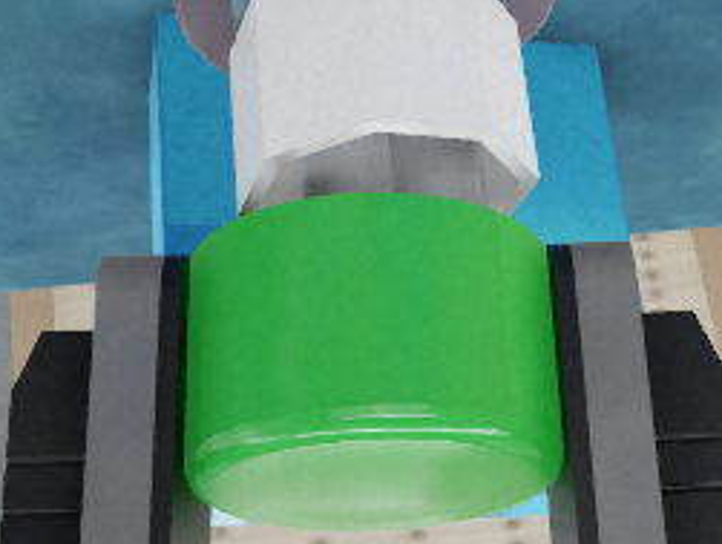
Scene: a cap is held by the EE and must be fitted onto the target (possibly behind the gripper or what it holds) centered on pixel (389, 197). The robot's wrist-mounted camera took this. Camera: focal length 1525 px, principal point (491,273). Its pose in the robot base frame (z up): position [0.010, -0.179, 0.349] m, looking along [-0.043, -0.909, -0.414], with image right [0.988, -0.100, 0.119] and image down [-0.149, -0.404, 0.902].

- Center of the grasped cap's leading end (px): (370,273)
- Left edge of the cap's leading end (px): (190,280)
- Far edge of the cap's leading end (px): (378,337)
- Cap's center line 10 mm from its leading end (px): (373,383)
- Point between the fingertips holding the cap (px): (374,357)
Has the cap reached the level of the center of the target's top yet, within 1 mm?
No
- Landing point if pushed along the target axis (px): (366,228)
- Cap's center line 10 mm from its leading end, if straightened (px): (381,381)
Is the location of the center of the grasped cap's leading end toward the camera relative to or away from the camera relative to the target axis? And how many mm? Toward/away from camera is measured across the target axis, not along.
Away, 5.3 mm
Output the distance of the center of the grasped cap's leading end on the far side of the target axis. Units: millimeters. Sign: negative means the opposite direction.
5.3
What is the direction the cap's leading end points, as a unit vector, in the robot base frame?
[0.06, 0.01, -1.00]
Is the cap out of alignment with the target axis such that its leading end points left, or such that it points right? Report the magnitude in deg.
Right, 3 degrees
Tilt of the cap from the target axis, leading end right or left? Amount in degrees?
Right, 3 degrees
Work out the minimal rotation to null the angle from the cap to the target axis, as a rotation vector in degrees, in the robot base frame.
[-1, 4, 0]
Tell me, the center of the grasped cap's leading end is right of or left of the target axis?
Left
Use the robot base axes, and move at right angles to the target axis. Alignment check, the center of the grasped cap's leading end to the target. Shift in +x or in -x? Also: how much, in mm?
+x, 2.8 mm
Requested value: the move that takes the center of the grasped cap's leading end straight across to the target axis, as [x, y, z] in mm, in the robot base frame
[2.8, 4.9, 0.0]
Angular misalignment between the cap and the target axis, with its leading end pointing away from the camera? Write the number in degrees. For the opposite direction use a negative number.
-1
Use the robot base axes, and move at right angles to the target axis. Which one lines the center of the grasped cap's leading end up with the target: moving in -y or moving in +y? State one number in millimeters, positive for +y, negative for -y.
4.9
